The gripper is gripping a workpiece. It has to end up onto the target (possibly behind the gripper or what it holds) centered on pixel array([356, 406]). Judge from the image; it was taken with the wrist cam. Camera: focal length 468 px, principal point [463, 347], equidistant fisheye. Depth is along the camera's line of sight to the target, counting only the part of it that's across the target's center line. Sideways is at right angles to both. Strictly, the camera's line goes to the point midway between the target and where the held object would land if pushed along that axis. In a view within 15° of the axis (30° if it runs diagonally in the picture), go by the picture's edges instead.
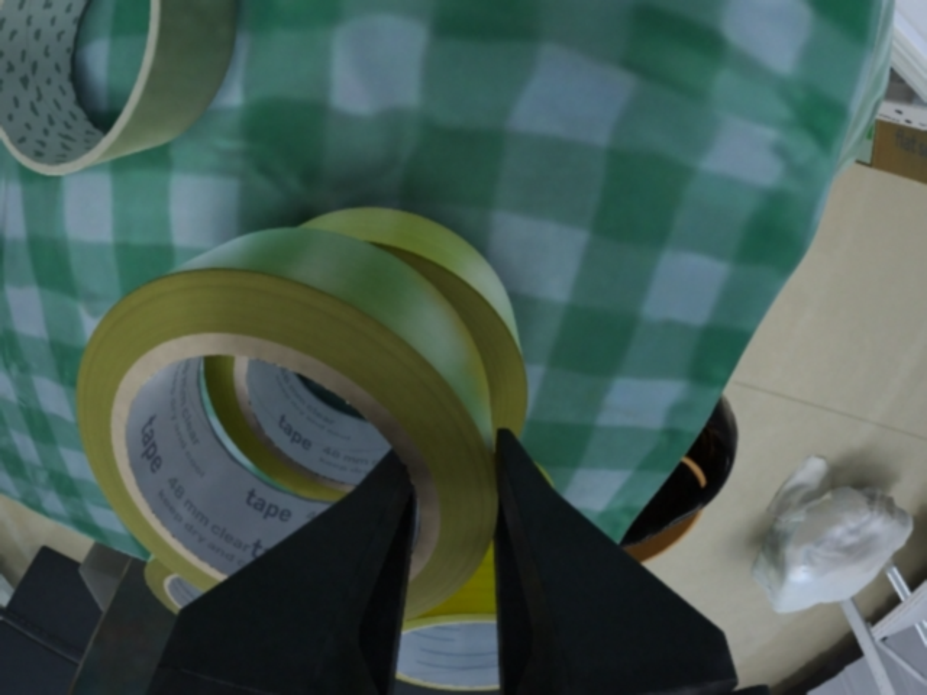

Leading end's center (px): [308, 407]
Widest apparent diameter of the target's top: 333 px
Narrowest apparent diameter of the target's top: 265 px
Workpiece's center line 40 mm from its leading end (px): [263, 493]
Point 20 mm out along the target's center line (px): [343, 447]
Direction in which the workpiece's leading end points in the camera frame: [0.00, -0.41, 0.91]
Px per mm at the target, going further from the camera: 2.4
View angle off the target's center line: 39°
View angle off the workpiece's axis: 36°
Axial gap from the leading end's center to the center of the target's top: 0.0093 m
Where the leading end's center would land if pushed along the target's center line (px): [316, 389]
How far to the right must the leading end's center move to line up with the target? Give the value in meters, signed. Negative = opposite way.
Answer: 0.0140
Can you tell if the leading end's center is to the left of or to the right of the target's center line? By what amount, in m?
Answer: Left, 0.0140 m
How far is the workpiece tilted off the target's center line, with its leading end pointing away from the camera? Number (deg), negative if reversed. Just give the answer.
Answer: 5
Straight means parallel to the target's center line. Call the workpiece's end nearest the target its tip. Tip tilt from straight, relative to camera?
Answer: 5° away from the camera.
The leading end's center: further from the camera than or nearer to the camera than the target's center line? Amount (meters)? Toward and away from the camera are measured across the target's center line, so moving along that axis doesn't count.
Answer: Nearer, 0.0003 m
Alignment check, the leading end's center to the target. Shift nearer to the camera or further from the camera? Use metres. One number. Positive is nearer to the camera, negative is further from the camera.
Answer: -0.0003
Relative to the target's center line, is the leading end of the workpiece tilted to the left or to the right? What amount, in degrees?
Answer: Right, 3°
